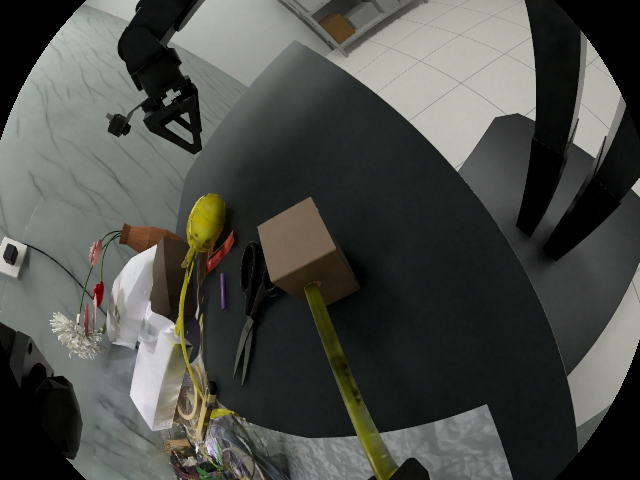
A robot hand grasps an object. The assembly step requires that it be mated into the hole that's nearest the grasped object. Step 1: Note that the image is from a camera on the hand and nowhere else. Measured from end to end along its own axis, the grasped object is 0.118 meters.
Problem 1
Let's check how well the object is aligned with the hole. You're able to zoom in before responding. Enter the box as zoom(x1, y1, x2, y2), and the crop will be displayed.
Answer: zoom(280, 250, 380, 350)
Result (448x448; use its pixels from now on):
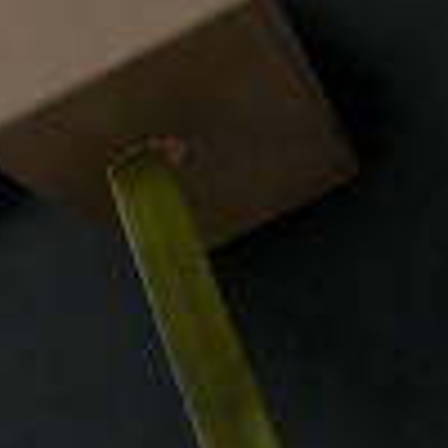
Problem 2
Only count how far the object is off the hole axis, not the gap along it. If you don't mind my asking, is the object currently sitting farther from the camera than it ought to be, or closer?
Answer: closer
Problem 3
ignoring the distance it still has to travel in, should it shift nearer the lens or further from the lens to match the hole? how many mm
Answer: further from the lens, 8.5 mm
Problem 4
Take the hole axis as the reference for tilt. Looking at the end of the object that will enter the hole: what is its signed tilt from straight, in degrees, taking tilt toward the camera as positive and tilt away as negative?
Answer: -8°
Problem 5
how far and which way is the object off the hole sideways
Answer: 1.5 mm left
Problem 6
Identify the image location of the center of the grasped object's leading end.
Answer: (134, 157)
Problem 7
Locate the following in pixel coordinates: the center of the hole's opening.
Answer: (148, 160)
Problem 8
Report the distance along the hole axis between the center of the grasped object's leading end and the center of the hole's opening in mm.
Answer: 3.1 mm
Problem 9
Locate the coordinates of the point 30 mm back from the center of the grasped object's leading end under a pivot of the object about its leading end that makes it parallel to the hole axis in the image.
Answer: (224, 389)
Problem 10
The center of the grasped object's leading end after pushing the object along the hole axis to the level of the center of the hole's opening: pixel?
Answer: (126, 136)
